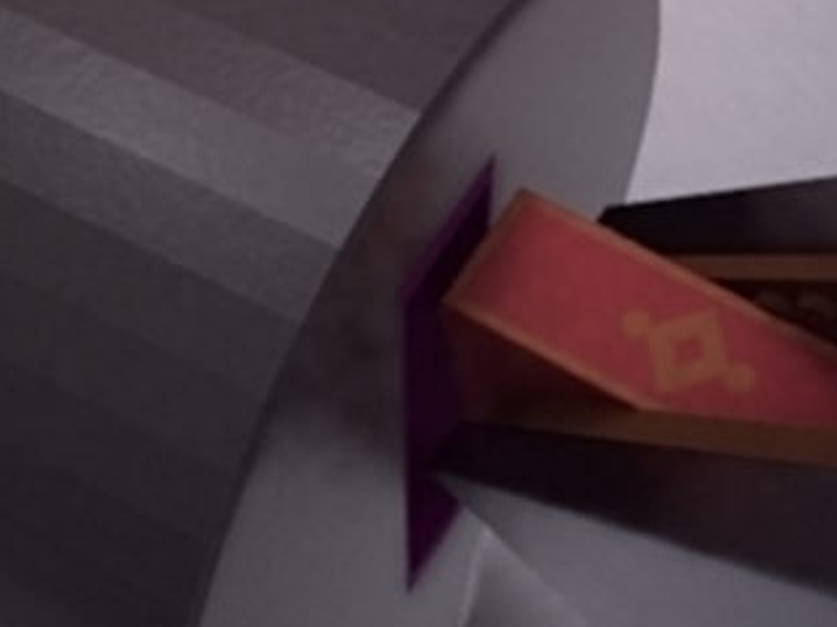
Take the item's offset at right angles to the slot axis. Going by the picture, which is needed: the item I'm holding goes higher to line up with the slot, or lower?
lower

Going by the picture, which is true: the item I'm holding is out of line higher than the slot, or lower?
higher

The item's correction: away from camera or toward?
Away from the camera.

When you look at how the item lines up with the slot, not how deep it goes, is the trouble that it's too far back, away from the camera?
No

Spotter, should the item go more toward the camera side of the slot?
No

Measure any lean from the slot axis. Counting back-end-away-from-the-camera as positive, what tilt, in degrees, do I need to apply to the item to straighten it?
3 degrees

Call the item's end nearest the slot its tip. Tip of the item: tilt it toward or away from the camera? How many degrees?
Toward, 3°

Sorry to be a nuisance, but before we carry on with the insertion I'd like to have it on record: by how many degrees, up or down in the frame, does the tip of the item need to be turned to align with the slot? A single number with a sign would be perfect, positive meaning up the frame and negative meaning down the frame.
-3°

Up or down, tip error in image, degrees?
Up 3°

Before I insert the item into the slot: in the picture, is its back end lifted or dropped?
Dropped
